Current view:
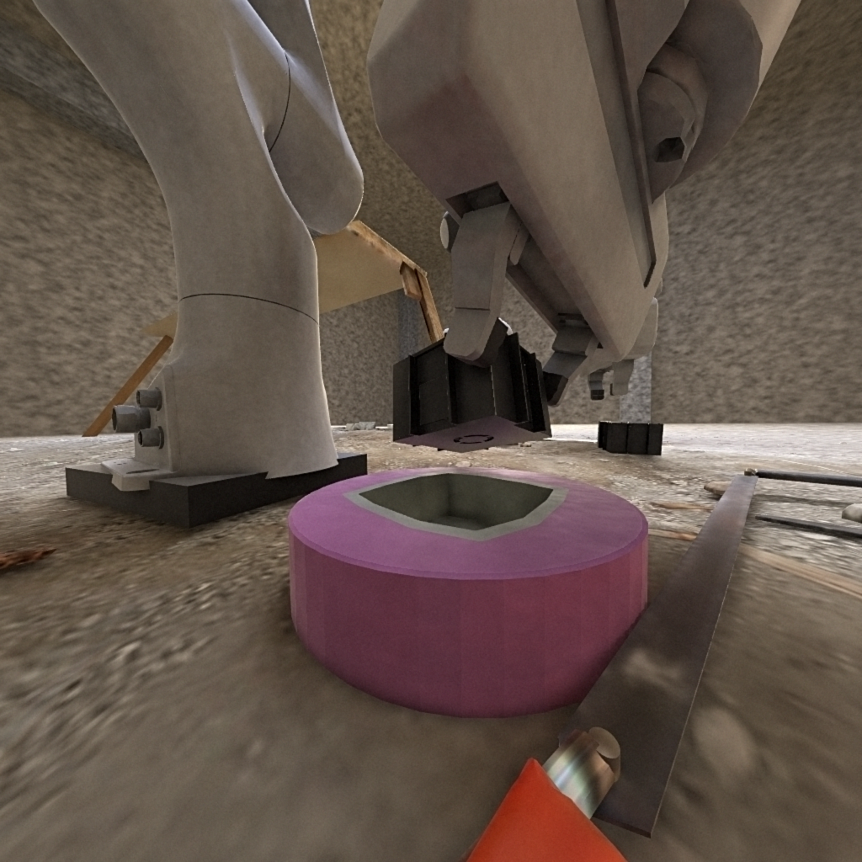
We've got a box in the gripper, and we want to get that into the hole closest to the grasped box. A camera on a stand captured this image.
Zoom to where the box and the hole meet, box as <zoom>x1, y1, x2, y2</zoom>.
<zoom>290, 290, 690, 690</zoom>
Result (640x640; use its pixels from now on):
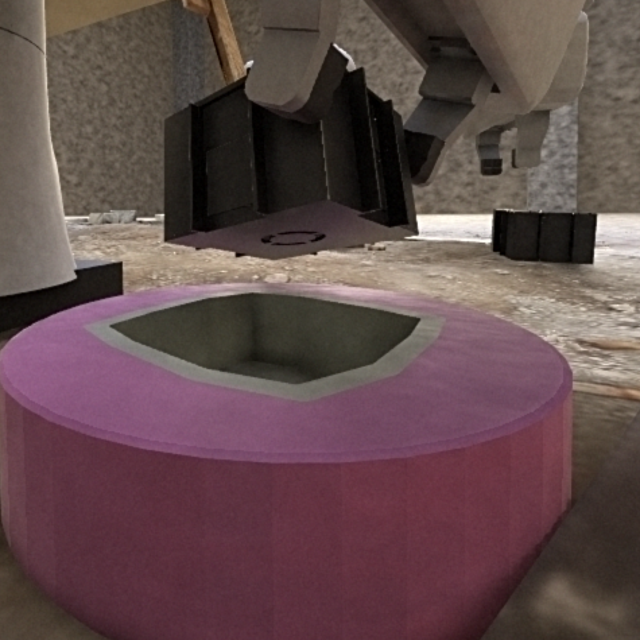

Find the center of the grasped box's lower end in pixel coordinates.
(292, 238)

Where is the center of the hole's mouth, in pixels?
(266, 322)

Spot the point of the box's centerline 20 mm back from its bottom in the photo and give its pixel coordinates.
(288, 184)

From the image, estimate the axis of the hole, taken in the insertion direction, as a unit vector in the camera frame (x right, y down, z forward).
[0.02, 1.00, 0.03]

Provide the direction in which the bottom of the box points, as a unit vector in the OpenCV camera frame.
[0.04, 0.97, -0.24]

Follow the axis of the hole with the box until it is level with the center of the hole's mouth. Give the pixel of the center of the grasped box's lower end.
(293, 302)

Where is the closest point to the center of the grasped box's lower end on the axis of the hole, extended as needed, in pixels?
(265, 245)

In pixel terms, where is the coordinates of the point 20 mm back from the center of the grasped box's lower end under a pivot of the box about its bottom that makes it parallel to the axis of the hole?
(292, 180)

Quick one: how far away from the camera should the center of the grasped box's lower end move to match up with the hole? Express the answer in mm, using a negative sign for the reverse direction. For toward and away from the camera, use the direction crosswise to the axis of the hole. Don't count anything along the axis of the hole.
-26.6

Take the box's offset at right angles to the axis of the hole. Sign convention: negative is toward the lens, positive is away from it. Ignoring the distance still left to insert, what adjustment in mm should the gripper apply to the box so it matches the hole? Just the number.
-26.6

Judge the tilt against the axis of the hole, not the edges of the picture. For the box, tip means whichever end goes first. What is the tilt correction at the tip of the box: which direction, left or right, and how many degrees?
Left, 3°

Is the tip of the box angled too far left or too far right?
Too far right

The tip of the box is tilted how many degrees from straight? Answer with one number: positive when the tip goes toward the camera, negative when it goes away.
+16°

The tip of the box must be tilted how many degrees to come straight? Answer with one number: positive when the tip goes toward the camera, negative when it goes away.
-16°

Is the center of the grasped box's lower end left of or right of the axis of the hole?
Right
